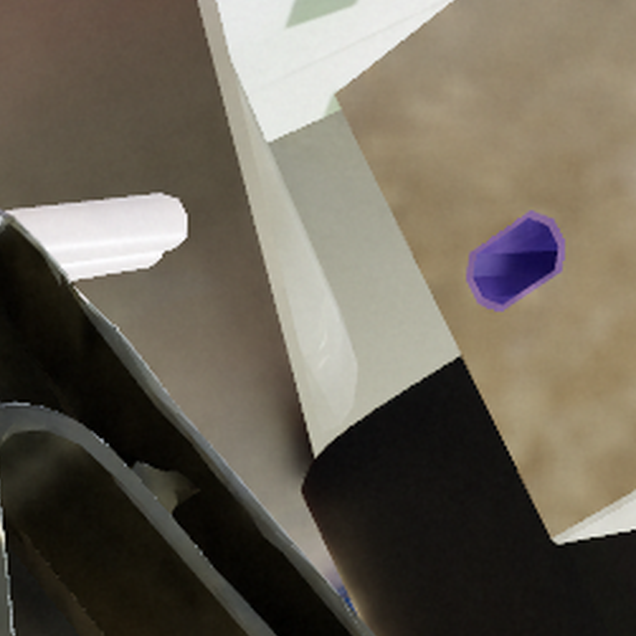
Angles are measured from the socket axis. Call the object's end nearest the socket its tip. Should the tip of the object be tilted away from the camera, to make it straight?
No

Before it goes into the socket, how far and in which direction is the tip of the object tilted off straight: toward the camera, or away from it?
2.2° away from the camera

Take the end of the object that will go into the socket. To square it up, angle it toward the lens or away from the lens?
Toward the lens

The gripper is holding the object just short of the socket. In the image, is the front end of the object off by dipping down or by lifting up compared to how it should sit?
up

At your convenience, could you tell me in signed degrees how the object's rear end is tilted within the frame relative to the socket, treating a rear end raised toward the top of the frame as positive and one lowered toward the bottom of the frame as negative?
-4.1°

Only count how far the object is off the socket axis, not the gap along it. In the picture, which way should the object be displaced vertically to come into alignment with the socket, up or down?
Down

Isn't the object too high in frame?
Yes

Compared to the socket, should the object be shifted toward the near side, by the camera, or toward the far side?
Toward the far side, 2 mm.

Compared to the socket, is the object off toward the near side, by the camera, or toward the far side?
Toward the near side, 2 mm.

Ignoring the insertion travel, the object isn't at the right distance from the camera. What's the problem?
It's too close to the camera.
